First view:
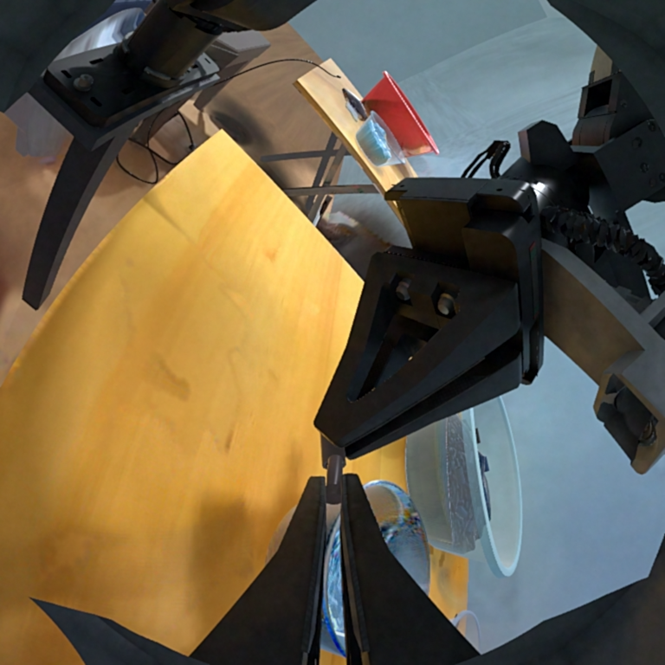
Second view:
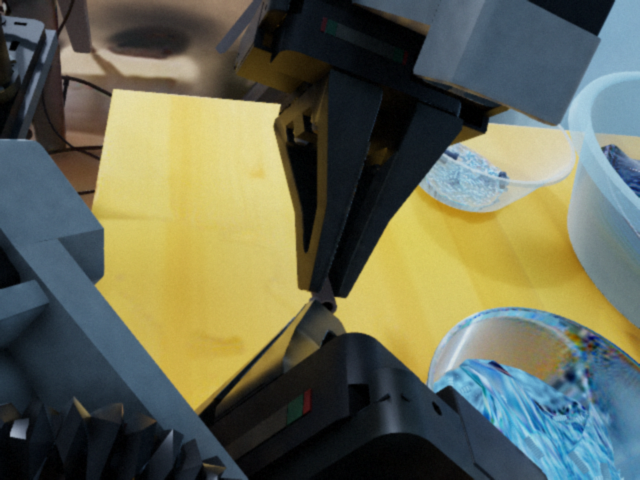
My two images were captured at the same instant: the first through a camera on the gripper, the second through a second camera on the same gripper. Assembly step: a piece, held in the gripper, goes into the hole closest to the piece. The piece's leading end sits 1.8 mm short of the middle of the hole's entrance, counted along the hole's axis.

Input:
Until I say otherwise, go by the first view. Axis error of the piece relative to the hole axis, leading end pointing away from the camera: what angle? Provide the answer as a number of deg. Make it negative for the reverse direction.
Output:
9

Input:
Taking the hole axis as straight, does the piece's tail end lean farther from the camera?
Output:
no

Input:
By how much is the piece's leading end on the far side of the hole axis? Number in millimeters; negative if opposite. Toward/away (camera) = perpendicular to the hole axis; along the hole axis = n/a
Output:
-7.3

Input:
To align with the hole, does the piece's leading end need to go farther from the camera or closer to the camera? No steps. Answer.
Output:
farther

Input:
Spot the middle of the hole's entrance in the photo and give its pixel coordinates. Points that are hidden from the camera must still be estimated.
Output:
[334, 465]

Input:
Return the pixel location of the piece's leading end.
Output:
[335, 459]

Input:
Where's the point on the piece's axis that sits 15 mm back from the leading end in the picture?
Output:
[333, 496]

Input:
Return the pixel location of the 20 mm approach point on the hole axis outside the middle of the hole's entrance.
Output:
[337, 517]

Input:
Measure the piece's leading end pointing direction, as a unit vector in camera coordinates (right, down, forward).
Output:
[0.06, -0.49, 0.87]

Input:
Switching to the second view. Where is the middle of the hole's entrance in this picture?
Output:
[326, 308]

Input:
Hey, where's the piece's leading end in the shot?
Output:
[314, 301]

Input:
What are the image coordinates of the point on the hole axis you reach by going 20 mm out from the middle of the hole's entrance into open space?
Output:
[335, 345]

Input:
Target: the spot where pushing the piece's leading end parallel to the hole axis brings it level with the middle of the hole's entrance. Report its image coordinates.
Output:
[314, 298]

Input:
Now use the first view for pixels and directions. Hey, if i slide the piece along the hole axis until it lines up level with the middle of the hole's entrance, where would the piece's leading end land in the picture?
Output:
[335, 454]

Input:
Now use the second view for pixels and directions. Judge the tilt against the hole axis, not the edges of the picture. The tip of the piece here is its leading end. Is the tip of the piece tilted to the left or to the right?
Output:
The tip is tilted to the right.

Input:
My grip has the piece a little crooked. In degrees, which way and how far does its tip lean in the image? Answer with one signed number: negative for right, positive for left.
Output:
-10°
